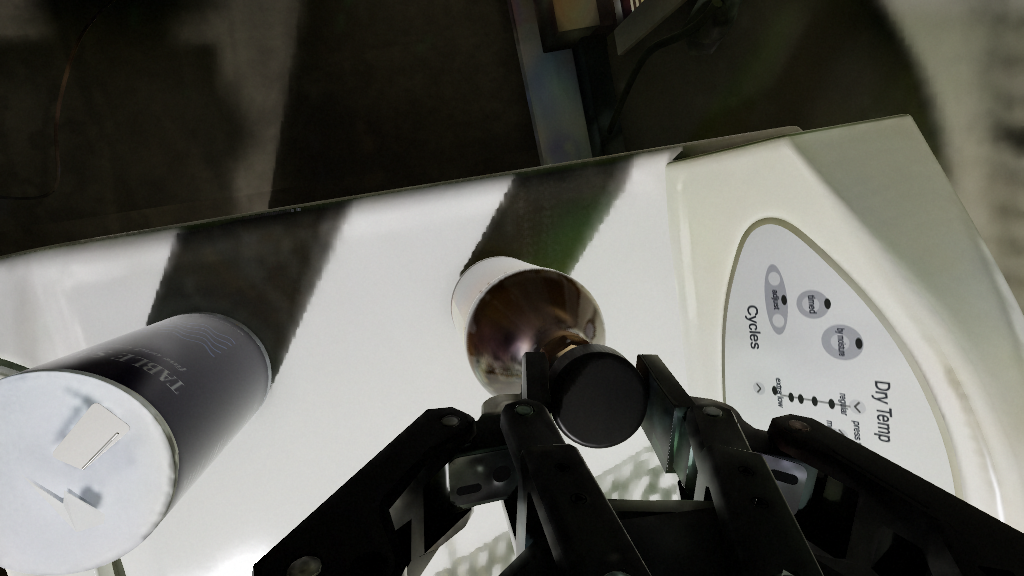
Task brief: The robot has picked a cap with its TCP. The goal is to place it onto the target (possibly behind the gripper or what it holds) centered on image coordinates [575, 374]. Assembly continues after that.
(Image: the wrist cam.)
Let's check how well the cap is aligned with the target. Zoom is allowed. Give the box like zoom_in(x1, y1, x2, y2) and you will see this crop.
zoom_in(480, 300, 660, 480)
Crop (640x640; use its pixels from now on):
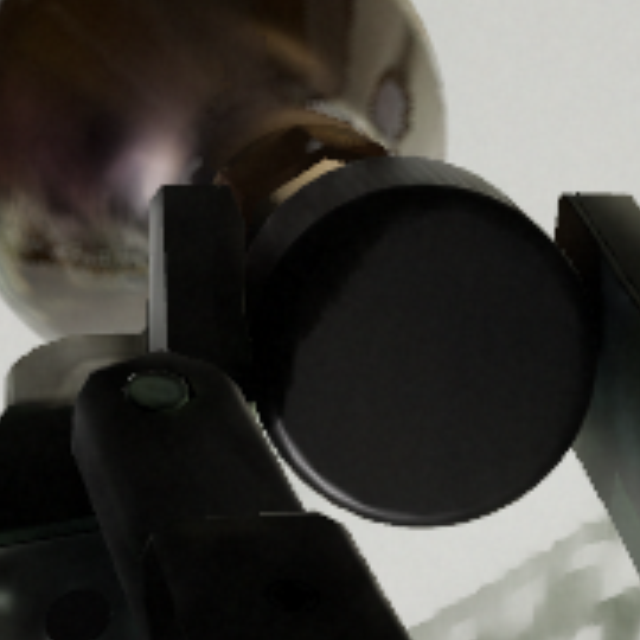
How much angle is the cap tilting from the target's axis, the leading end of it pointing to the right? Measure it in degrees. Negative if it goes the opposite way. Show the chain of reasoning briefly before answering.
Leading end at (396, 316)
10 mm back along its center line: (415, 345)
If it were straight, that would be at (435, 352)
The difference has a component of 18.8 px to the left
At about 10.7 px/mm, that's 18.8 / 10.7 = 1.8 mm
Its back end leans asin(1.8 / 10) = 10° that way, so its leading end points to the right
Answer: 10
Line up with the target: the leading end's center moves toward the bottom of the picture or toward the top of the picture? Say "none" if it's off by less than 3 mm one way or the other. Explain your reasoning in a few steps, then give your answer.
Leading end at (396, 316), target at (338, 263)
Gap along the axis ≈ 17.9 mm
Pushed straight on, it lands at (337, 262)
Its miss has a component of 1.2 px toward the top of the picture
Scale that way ≈ 9.29 px/mm
Offset = 1.2 / 9.29 = 0.1 mm
Answer: none
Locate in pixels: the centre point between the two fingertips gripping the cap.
(387, 275)
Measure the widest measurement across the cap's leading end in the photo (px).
328 px
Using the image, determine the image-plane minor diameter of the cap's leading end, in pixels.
320 px
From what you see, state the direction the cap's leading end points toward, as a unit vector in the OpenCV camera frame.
[-0.01, -0.05, 1.00]
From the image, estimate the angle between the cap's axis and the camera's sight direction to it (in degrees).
17 degrees
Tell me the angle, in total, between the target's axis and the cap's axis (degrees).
11 degrees
